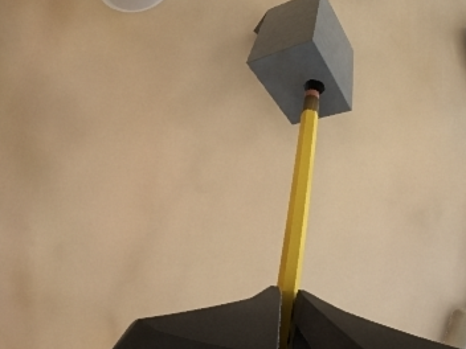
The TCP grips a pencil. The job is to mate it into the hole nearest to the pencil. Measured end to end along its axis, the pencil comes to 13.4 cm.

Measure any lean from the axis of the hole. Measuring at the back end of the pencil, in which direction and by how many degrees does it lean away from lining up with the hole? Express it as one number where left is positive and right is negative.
-2°

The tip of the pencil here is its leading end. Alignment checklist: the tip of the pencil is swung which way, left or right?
left

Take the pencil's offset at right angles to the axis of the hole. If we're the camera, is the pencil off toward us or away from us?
away from us
